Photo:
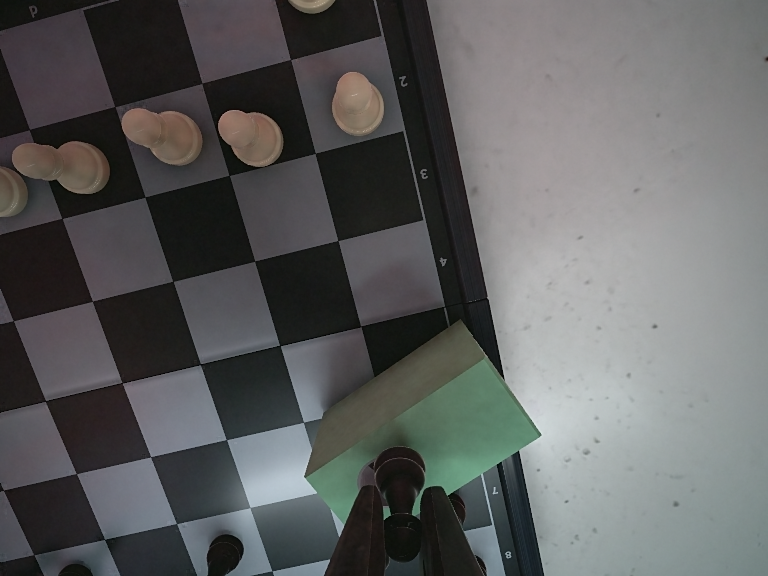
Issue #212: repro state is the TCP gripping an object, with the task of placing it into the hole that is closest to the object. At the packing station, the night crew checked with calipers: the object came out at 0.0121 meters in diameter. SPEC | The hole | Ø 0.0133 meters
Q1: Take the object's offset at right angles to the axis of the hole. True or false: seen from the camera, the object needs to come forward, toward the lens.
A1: False

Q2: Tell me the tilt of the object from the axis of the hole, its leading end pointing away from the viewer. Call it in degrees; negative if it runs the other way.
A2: -12.5

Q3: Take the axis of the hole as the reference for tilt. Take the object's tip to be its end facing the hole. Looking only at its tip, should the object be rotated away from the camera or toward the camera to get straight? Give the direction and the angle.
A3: Away from the camera, 12.5°

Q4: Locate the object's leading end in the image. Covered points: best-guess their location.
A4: (399, 465)

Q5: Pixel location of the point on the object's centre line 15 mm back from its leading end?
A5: (401, 521)

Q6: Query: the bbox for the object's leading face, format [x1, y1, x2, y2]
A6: [373, 445, 424, 483]

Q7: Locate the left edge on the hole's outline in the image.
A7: (359, 483)

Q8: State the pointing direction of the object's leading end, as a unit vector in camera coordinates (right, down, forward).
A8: [0.00, -0.39, 0.92]

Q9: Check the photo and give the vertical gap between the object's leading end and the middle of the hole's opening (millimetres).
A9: 5.6

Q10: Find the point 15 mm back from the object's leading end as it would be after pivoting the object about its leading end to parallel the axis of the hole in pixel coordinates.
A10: (401, 508)

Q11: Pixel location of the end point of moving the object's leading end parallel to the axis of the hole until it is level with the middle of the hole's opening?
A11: (398, 451)

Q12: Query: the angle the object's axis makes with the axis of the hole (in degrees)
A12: 12.5
